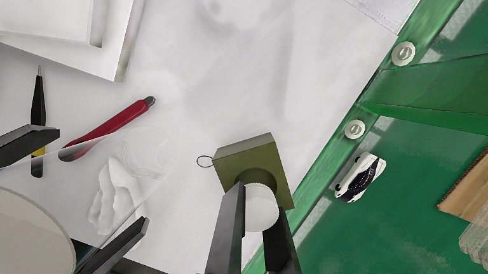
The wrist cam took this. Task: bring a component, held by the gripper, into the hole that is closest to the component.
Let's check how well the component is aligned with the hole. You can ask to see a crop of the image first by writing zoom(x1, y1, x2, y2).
zoom(200, 150, 300, 250)
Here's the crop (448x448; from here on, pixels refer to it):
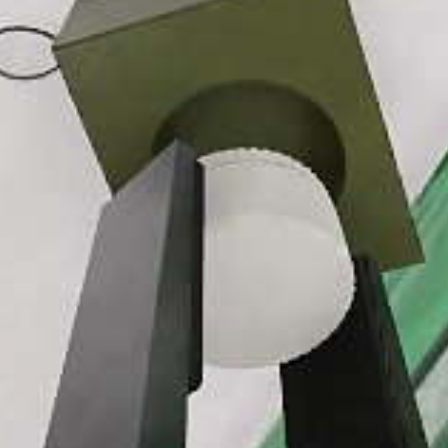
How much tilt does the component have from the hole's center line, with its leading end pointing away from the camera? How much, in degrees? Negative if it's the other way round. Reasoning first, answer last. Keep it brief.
If it were straight, the component would be seen about 37° from end-on
It's seen about 44° from end-on
Its back end leans 44 - 37 = 7° away from the camera, so its leading end points towards the camera
Answer: -7
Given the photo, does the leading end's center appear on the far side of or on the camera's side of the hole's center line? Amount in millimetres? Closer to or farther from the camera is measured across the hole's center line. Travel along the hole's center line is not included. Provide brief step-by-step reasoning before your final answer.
Leading end at [239, 224], hole at [247, 169]
Gap along the axis ≈ 10.3 mm
Pushed straight in, it lands at [237, 193]
Its miss has a component of 24.5 px away from the camera
Scale that way ≈ 4.03 px/mm
Offset = 24.5 / 4.03 = 6.1 mm
Answer: 6.1 mm to the far side
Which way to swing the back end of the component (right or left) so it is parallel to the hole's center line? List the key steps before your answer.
Leading end at [239, 224]
10 mm back along its center line: [245, 262]
If it were straight, that would be at [240, 257]
The difference has a component of 4.7 px right
At about 5.26 px/mm, that's 4.7 / 5.26 = 0.9 mm
Its back end leans asin(0.9 / 10) = 5° that way, so its leading end points left
Answer: left
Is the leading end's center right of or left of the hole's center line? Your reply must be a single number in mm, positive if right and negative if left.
-2.3
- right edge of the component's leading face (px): [332, 214]
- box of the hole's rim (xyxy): [148, 79, 346, 252]
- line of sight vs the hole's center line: 33 degrees
